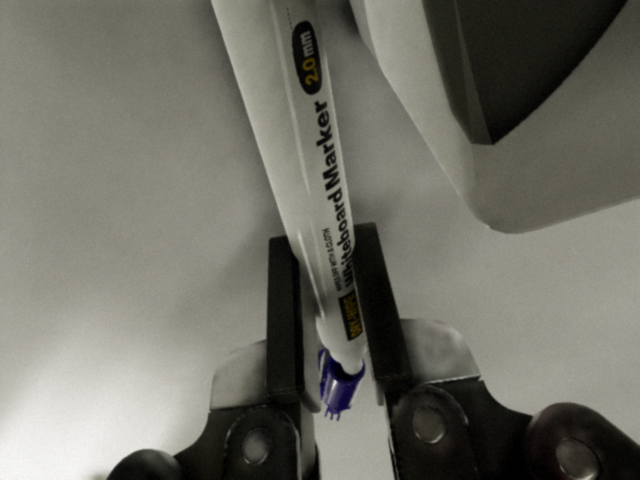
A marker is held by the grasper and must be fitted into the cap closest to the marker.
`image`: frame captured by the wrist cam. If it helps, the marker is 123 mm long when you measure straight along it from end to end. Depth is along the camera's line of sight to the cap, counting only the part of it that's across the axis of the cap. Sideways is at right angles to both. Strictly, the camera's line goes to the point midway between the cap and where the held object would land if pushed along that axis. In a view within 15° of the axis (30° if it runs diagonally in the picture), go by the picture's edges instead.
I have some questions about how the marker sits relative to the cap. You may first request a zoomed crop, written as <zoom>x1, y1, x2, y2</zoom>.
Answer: <zoom>270, 300, 410, 440</zoom>
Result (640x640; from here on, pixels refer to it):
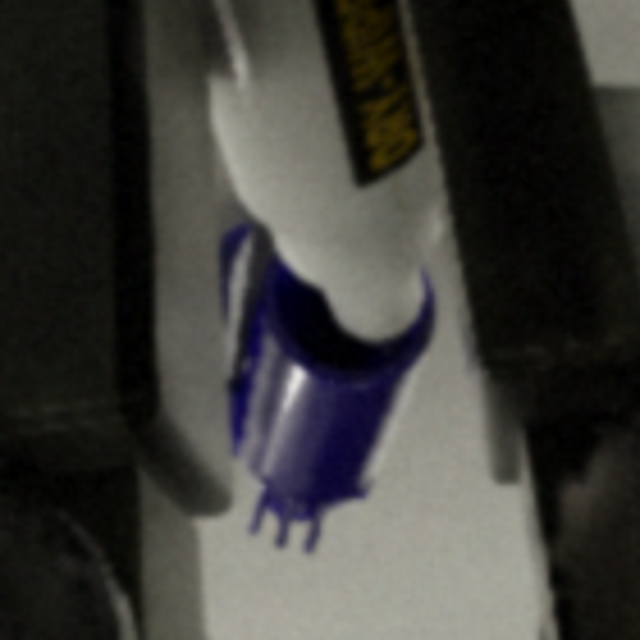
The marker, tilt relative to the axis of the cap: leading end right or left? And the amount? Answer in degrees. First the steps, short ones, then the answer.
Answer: Leading end at (387, 340)
30 mm back along its center line: (336, 130)
If it were straight, that would be at (460, 131)
The difference has a component of 118.2 px left
At about 15.23 px/mm, that's 118.2 / 15.23 = 7.8 mm
Its back end leans asin(7.8 / 30) = 15° that way, so its leading end points right
Final answer: Right, 15°
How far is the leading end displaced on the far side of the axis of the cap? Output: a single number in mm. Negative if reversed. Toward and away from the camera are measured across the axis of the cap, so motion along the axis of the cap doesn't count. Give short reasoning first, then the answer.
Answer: Leading end at (387, 340), cap at (349, 297)
Gap along the axis ≈ 8.4 mm
Pushed straight in, it lands at (370, 387)
Its miss has a component of 75.3 px towards the camera
Scale that way ≈ 10.99 px/mm
Offset = 75.3 / 10.99 = 6.9 mm
Final answer: -6.9
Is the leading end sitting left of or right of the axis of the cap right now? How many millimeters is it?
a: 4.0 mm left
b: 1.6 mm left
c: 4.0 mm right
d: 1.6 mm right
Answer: c
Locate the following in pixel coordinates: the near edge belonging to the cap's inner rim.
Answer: (326, 366)
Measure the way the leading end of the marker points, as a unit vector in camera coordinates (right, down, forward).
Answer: [0.18, 0.73, 0.65]
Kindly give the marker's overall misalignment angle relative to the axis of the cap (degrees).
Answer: 16°
